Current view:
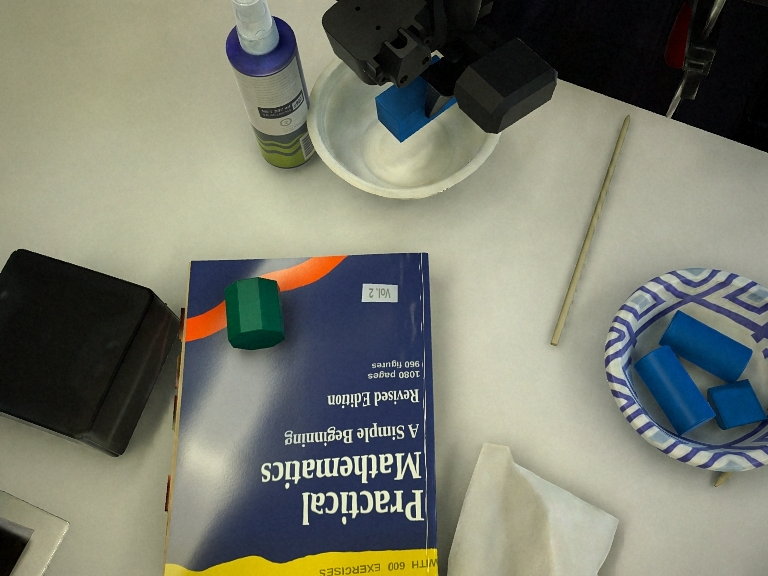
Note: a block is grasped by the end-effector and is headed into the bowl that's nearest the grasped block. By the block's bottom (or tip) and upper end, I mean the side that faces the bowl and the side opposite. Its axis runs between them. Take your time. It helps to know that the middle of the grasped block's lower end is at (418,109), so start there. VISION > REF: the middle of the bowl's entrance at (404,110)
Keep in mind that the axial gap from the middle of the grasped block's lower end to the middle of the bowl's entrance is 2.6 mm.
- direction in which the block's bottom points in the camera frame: [0.07, 0.37, 0.92]
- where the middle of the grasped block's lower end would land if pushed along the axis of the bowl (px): (418,111)
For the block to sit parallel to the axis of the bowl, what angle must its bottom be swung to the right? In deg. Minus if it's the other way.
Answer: -1
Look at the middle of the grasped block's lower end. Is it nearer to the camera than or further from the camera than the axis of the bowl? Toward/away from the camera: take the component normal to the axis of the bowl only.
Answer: nearer
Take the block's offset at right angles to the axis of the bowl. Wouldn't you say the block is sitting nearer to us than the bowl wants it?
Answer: Yes
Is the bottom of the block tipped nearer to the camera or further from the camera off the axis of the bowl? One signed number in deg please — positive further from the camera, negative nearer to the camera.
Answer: 1
